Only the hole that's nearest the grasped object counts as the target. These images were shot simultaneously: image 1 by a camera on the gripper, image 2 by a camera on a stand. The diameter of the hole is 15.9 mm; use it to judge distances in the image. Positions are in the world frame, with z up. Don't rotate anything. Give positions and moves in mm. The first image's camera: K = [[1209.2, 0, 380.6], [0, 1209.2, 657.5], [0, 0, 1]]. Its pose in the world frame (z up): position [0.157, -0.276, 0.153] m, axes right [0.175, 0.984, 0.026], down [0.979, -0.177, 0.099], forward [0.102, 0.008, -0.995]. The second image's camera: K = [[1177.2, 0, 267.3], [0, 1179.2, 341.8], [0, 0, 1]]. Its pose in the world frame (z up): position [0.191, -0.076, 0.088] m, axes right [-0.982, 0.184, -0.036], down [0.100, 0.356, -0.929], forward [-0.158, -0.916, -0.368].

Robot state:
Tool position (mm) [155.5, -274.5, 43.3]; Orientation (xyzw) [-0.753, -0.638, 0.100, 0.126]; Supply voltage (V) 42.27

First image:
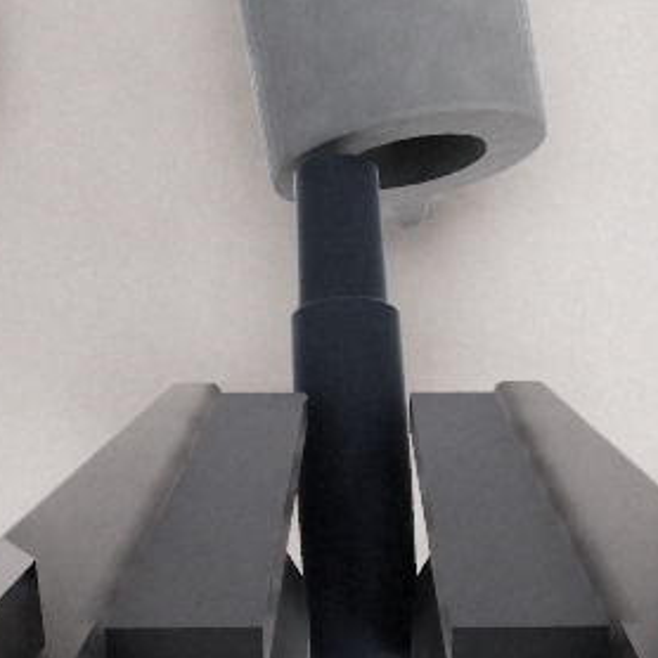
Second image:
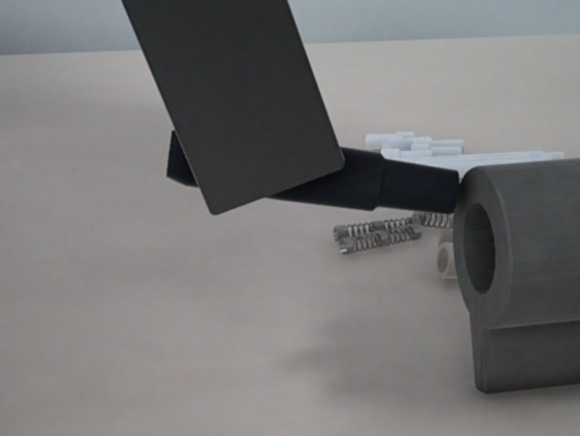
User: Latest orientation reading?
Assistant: [-0.753, -0.638, 0.100, 0.126]

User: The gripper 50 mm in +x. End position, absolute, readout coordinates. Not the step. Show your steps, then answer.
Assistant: Now at [155.5, -274.5, 43.3]
Move by [50.0, 0.0, 0.0]
x: 155.5 + 50.0 = 205.5
y: -274.5 + 0.0 = -274.5
z: 43.3 + 0.0 = 43.3
Answer: [205.5, -274.5, 43.3]

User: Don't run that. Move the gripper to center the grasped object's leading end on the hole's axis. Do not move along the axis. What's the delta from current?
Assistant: [0.0, 7.8, -8.2]
